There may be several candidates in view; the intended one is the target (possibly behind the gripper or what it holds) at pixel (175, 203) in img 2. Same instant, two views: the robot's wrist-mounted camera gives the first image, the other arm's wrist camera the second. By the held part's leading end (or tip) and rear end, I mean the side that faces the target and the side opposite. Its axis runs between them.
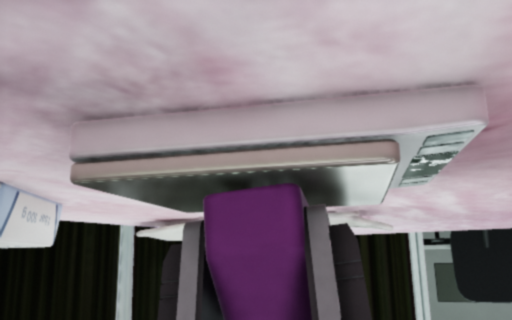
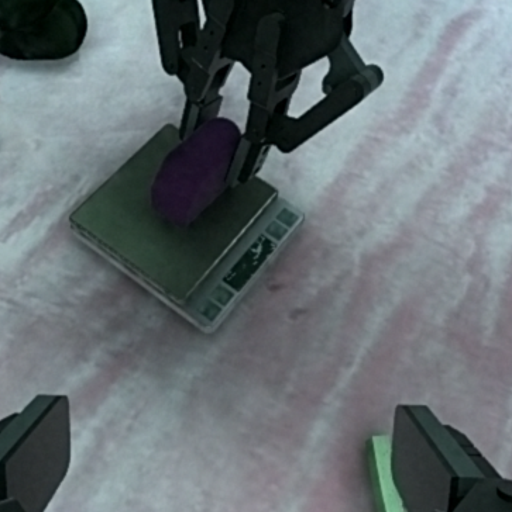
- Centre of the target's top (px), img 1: (258, 196)
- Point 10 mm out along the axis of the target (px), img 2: (173, 194)
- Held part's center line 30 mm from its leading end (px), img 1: (278, 306)

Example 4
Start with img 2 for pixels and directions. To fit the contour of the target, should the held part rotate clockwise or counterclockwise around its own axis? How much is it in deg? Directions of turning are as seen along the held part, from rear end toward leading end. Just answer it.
Counterclockwise, 1°
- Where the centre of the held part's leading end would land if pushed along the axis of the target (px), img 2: (199, 192)
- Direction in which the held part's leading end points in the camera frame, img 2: [-0.14, 0.44, 0.89]

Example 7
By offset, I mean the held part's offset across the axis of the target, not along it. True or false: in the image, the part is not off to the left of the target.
True

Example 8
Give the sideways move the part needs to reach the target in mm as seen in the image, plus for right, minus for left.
-16.1 mm
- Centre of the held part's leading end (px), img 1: (269, 212)
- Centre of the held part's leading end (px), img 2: (198, 186)
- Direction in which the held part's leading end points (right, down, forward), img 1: [-0.09, -0.94, 0.33]
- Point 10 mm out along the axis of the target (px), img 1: (258, 223)
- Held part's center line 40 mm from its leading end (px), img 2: (204, 143)
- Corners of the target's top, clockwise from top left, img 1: (60, 182), (405, 161), (383, 204), (185, 213)

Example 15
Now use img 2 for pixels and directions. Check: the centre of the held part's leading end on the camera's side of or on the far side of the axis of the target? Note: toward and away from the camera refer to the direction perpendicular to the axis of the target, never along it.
Far side

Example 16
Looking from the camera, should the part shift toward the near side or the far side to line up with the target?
Near side

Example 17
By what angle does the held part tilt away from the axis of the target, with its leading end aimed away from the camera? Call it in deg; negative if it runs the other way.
-1
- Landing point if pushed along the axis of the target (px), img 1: (268, 189)

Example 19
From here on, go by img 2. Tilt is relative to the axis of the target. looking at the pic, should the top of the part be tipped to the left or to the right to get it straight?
left

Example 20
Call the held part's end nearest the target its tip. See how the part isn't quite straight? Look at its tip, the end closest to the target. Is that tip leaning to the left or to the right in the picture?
Left

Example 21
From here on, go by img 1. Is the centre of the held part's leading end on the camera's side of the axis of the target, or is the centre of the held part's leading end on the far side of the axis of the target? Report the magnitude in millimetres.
Camera's side, 16.7 mm

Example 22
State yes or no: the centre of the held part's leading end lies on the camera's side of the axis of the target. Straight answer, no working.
Yes
